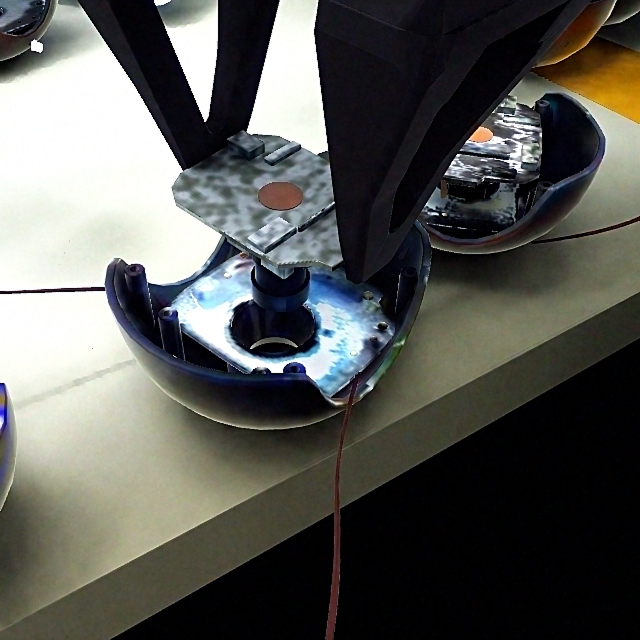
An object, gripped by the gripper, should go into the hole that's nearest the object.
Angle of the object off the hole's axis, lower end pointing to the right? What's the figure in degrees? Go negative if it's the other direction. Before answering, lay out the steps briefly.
Lower end at (280, 292)
30 mm back along its center line: (280, 206)
If it were straight, that would be at (278, 201)
The difference has a component of 1.9 px to the right
At about 4.03 px/mm, that's 1.9 / 4.03 = 0.5 mm
Its back end leans asin(0.5 / 30) = 1° that way, so its lower end points to the left
So: -1
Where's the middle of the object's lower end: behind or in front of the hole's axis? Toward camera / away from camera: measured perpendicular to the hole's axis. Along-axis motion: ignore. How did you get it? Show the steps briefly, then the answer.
Lower end at (280, 292), hole at (273, 322)
Gap along the axis ≈ 10.1 mm
Pushed straight in, it lands at (280, 318)
Its miss has a component of 3.5 px away from the viewer
Scale that way ≈ 2.4 px/mm
Offset = 3.5 / 2.4 = 1.5 mm
So: Behind
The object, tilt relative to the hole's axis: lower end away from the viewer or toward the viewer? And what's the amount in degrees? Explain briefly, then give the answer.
Lower end at (280, 292)
30 mm back along its center line: (280, 206)
If it were straight, that would be at (278, 201)
The difference has a component of 4.8 px toward the viewer
At about 2.31 px/mm, that's 4.8 / 2.31 = 2.1 mm
Its back end leans asin(2.1 / 30) = 4° that way, so its lower end points away from the viewer
So: 4° away
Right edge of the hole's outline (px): (315, 321)
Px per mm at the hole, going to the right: 3.5
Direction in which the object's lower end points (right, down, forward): [-0.04, 0.68, 0.74]
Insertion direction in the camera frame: [-0.02, 0.73, 0.69]
